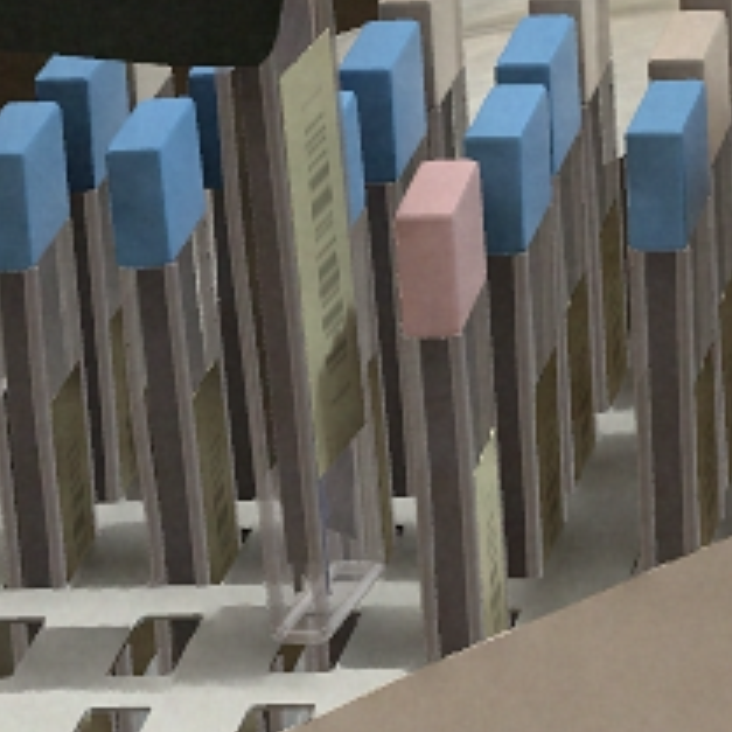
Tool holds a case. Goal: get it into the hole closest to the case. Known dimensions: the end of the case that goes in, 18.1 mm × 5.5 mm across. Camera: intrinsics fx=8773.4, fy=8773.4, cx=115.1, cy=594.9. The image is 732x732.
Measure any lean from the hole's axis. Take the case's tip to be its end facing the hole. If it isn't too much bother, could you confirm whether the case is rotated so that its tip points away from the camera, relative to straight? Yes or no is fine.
Yes
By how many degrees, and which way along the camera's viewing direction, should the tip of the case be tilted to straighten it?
3° toward the camera
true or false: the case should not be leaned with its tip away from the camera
true
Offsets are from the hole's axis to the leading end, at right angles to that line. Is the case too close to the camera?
Yes.
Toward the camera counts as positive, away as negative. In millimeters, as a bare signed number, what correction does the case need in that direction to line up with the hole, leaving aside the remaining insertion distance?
-2
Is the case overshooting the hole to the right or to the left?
right
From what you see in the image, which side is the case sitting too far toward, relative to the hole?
The right
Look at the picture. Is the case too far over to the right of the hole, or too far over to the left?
right
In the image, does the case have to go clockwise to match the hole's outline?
No.
